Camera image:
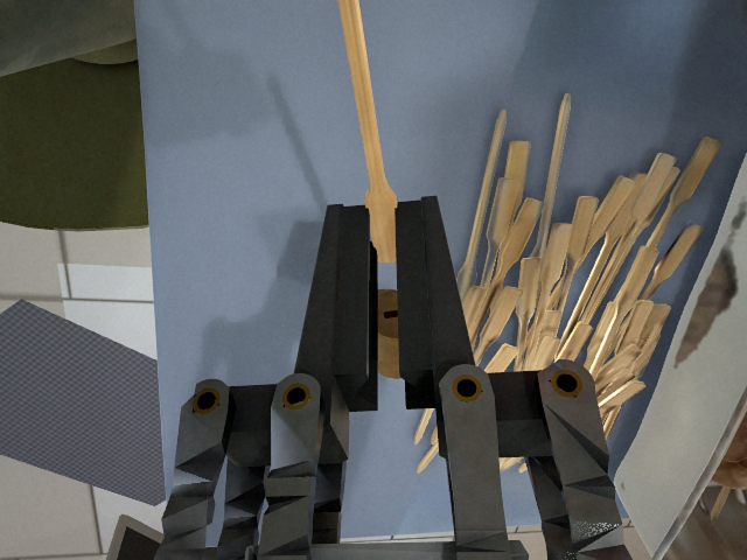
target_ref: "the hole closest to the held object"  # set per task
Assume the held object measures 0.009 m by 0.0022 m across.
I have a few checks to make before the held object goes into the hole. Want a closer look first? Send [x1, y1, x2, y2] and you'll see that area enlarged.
[300, 200, 470, 370]
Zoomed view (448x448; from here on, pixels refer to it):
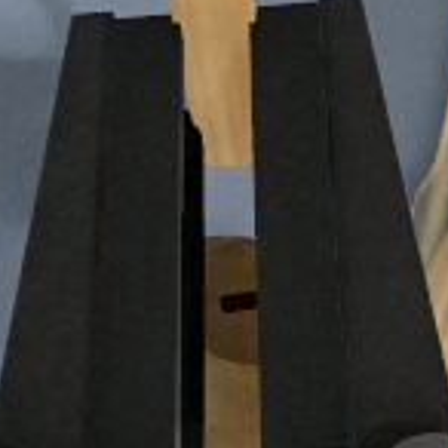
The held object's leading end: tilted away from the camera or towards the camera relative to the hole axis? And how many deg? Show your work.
Leading end at [237, 158]
20 mm back along its center line: [219, 47]
If it were straight, that would be at [237, 38]
The difference has a component of 8.4 px towards the camera
At about 6.11 px/mm, that's 8.4 / 6.11 = 1.4 mm
Its rear end leans asin(1.4 / 20) = 4° that way, so its leading end points away from the camera
Answer: 4° away
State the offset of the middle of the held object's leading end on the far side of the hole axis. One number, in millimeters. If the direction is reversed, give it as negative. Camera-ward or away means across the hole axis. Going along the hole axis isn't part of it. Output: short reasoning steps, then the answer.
Leading end at [237, 158], hole at [255, 299]
Gap along the axis ≈ 29.3 mm
Pushed straight in, it lands at [237, 300]
Its miss has a component of 1.6 px towards the camera
Scale that way ≈ 5.76 px/mm
Offset = 1.6 / 5.76 = 0.3 mm
Answer: -0.3
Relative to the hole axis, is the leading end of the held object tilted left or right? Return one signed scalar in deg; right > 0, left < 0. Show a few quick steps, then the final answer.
Leading end at [237, 158]
20 mm back along its center line: [219, 47]
If it were straight, that would be at [237, 38]
The difference has a component of 17.8 px left
At about 8.95 px/mm, that's 17.8 / 8.95 = 2.0 mm
Its rear end leans asin(2.0 / 20) = 6° that way, so its leading end points right
Answer: 6
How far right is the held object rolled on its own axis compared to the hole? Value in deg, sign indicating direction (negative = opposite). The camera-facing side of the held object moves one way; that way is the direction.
-17
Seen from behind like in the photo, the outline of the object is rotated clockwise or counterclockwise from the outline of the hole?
clockwise
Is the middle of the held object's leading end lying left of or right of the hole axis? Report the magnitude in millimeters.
2.4 mm left
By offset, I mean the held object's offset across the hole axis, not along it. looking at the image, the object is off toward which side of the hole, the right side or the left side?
the left side
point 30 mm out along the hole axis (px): [257, 153]
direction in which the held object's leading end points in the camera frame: [0.13, 0.59, 0.80]
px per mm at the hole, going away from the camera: 5.8
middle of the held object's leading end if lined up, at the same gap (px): [257, 157]
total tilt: 7°
